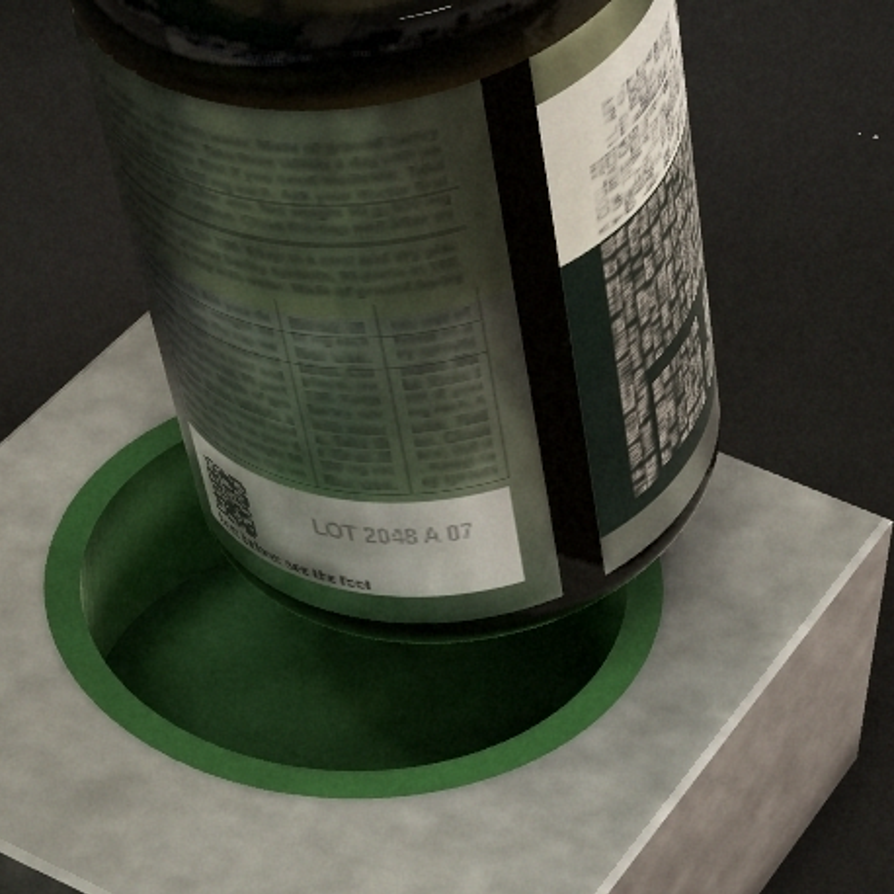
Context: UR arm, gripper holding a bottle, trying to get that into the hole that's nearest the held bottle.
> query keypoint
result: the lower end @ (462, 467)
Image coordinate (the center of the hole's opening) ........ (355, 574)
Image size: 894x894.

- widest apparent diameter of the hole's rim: 546 px
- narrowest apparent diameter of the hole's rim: 369 px
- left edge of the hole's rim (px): (81, 567)
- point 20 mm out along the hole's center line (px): (356, 446)
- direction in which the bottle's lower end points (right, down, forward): [0.12, 0.71, 0.69]
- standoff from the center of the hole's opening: 5 mm
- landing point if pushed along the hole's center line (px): (460, 500)
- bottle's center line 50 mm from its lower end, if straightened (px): (475, 127)

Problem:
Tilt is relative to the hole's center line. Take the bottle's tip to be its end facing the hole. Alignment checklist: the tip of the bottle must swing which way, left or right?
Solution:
left

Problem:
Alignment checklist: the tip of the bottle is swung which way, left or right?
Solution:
right

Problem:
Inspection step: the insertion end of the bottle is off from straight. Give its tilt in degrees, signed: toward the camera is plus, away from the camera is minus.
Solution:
-4°

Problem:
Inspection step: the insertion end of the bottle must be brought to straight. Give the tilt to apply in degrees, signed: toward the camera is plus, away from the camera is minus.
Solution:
4°

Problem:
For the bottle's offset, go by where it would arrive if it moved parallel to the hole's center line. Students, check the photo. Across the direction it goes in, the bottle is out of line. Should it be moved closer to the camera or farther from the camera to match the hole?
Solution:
Closer

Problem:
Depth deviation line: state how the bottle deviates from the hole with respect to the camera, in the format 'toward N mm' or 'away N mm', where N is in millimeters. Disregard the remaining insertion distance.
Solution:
away 14 mm
